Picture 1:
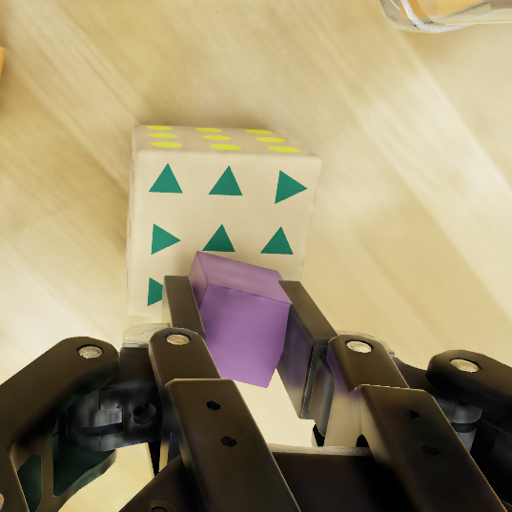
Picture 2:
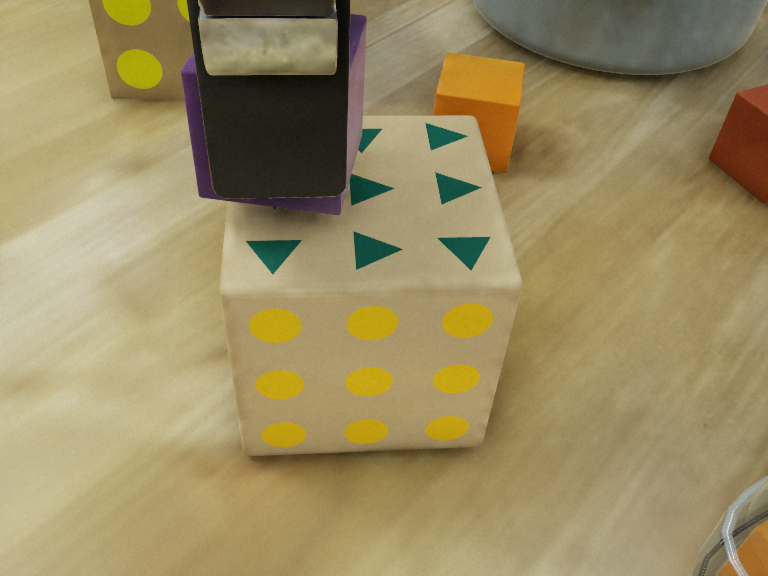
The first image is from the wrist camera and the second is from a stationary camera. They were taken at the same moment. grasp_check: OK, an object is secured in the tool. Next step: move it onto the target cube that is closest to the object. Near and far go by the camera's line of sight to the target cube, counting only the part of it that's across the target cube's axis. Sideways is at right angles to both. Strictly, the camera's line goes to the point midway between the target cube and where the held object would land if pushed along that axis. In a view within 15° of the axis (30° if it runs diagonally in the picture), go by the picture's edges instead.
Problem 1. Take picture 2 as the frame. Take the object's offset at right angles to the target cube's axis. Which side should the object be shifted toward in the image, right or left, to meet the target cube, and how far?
Right, 15 mm

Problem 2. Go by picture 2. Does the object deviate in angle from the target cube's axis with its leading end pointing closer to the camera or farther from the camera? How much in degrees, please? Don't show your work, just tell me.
closer, 0.5°

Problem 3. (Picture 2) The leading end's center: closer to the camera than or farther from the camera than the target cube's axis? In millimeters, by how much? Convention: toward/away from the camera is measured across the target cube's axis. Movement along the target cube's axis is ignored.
closer, 2 mm

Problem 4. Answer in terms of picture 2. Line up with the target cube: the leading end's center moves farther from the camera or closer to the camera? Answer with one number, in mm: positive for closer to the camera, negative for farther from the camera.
-2

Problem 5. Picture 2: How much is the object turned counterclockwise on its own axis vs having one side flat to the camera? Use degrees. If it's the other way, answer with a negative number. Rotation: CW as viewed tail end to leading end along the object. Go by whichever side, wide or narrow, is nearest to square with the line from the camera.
-14.3

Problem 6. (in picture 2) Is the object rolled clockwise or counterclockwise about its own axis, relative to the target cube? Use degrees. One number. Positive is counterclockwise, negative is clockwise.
-12.2

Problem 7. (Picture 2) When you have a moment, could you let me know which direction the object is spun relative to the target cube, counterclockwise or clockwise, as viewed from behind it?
Clockwise
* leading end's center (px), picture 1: (223, 298)
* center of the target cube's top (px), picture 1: (219, 242)
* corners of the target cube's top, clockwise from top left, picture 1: (136, 150), (324, 157), (294, 324), (127, 317)
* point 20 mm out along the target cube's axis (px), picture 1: (231, 266)
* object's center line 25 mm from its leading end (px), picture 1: (238, 337)
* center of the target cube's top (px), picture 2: (365, 188)
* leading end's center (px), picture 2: (284, 165)
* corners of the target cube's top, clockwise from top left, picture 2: (235, 112), (476, 112), (525, 282), (218, 289)
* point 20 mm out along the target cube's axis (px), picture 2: (368, 101)
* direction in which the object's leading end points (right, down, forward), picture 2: [-0.05, 0.70, 0.71]
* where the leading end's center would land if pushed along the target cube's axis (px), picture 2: (286, 195)
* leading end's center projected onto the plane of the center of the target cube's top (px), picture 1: (219, 288)
